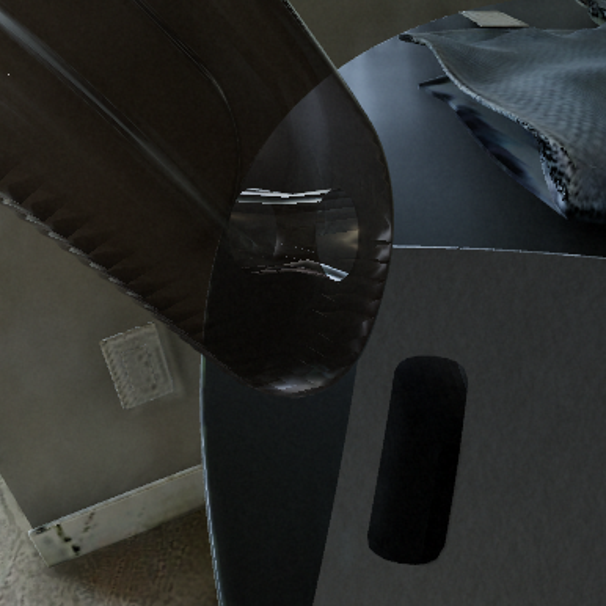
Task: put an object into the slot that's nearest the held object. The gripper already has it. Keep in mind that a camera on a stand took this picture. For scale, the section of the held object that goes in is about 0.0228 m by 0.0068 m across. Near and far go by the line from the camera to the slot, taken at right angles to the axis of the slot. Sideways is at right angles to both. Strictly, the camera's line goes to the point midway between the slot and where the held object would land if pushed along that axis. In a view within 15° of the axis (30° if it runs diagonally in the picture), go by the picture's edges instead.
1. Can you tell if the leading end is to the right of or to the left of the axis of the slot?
right
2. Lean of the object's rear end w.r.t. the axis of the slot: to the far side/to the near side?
far side
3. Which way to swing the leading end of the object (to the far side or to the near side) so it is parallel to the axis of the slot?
far side
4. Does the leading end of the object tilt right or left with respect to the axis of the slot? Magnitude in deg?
3.7° right
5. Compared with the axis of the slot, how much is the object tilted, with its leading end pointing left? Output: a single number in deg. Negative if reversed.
-3.7
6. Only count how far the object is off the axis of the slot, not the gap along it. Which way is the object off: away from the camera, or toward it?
away
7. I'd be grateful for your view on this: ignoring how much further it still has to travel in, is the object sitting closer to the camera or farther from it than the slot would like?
farther
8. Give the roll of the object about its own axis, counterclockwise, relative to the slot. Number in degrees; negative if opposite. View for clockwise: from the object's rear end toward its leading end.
-7.4
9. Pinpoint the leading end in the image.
(352, 301)
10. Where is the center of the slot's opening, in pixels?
(419, 456)
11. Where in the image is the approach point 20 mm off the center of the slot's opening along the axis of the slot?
(379, 390)
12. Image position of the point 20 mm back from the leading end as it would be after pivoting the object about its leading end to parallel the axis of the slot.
(248, 143)
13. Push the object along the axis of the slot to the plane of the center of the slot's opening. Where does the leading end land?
(426, 432)
